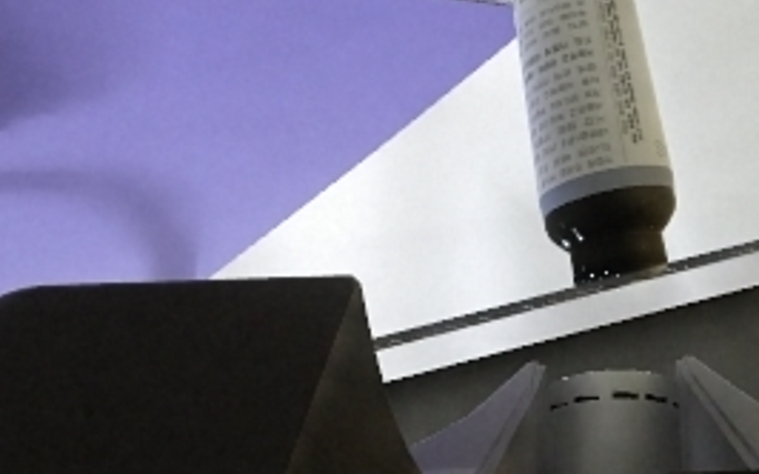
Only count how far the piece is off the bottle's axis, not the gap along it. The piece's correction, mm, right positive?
4.7 mm
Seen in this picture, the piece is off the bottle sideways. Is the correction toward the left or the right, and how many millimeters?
Toward the right, 4.7 mm
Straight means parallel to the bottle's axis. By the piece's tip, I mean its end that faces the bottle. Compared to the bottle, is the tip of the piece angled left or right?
Right.
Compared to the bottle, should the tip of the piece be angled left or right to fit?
Left.
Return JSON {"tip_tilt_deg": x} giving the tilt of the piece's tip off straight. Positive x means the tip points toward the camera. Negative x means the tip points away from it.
{"tip_tilt_deg": -10.2}
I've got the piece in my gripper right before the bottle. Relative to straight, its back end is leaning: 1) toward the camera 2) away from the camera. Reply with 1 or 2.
1
